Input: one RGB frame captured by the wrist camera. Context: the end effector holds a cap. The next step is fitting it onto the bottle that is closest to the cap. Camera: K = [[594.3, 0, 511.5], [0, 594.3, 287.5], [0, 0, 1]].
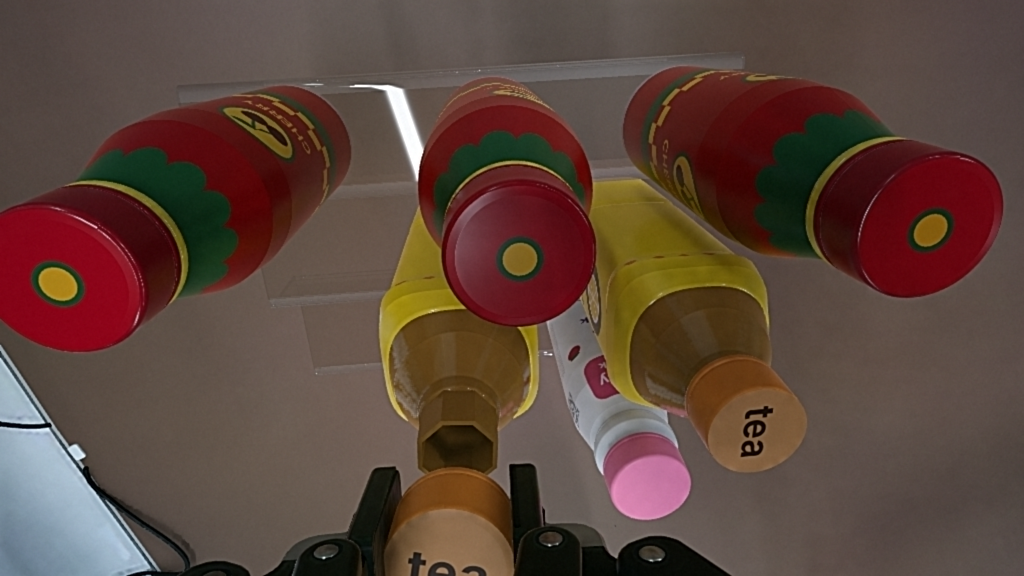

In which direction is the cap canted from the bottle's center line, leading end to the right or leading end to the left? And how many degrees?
Right, 3 deg
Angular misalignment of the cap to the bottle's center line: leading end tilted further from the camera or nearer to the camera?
Further
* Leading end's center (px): (455,522)
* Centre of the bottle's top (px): (457,454)
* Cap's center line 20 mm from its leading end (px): (448,569)
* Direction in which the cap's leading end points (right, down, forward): [-0.01, -0.15, 0.99]
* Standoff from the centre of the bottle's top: 26.9 mm
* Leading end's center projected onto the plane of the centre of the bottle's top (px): (458,455)
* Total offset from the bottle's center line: 0.3 mm
